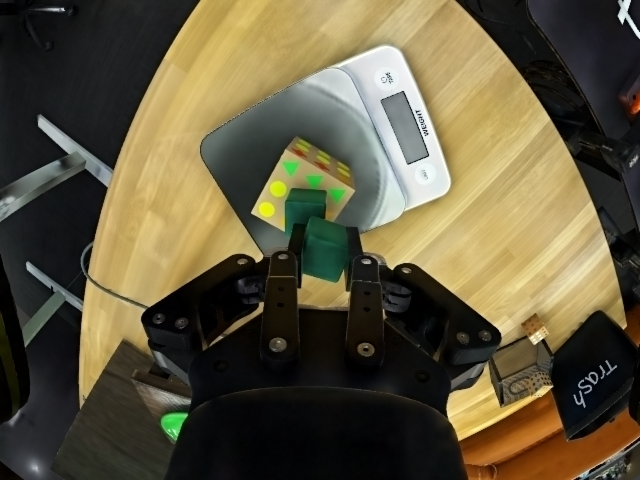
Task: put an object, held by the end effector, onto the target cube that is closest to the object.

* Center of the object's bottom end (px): [324, 238]
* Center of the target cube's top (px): [304, 220]
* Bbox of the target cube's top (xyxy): [284, 200, 325, 239]
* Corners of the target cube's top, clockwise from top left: [284, 200], [325, 203], [323, 239], [284, 236]
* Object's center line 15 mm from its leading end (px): [323, 250]
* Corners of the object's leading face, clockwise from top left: [310, 214], [351, 226], [336, 260], [298, 248]
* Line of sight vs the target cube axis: 26°
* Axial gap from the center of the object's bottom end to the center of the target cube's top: 7.2 mm
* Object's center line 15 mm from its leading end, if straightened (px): [323, 250]
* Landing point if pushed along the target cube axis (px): [324, 232]
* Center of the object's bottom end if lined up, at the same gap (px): [303, 226]
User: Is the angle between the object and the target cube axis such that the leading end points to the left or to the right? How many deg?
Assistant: 2° left
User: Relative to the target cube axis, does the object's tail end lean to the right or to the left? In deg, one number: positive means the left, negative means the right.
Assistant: -2
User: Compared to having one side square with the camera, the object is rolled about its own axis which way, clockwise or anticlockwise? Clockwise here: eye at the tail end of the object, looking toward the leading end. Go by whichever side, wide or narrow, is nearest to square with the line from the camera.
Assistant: Clockwise
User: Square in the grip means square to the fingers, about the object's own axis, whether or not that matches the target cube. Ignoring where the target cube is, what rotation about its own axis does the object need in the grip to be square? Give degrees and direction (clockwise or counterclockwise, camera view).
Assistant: 16° counterclockwise
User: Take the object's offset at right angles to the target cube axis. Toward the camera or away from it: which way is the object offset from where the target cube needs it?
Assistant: Away
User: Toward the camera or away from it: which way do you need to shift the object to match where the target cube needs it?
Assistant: Toward
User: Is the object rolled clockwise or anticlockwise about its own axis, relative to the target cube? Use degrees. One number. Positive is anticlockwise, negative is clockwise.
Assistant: -16
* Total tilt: 2°
